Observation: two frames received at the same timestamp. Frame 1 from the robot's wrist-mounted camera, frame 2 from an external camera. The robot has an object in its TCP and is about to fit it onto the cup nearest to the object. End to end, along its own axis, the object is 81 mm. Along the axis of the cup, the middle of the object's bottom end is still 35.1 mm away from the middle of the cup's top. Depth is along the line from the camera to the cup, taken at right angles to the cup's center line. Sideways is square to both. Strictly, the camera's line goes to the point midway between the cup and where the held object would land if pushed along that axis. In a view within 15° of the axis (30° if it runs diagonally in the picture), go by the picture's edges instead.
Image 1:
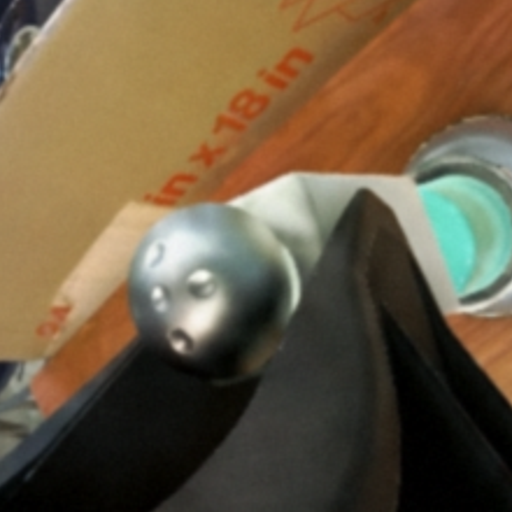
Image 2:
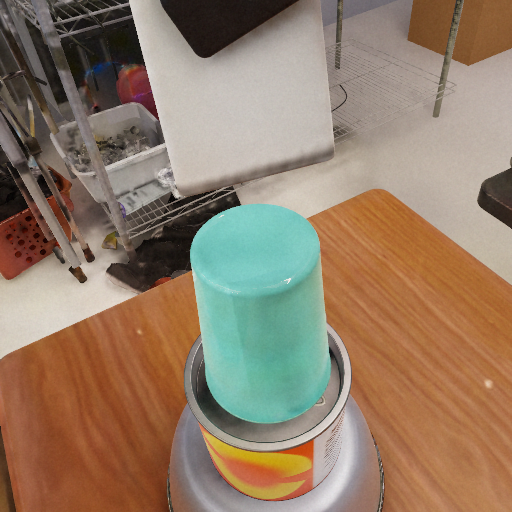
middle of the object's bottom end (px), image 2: [243, 138]
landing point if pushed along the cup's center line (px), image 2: [254, 242]
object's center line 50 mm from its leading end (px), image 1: [275, 281]
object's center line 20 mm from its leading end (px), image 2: [228, 56]
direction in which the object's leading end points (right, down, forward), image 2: [0.14, 0.68, 0.72]
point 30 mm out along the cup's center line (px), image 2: [244, 156]
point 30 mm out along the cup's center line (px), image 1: [381, 262]
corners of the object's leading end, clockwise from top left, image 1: [294, 225], [413, 174], [463, 309], [337, 351]
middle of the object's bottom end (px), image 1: [374, 265]
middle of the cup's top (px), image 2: [254, 242]
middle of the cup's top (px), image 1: [412, 251]
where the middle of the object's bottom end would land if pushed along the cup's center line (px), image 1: [412, 252]
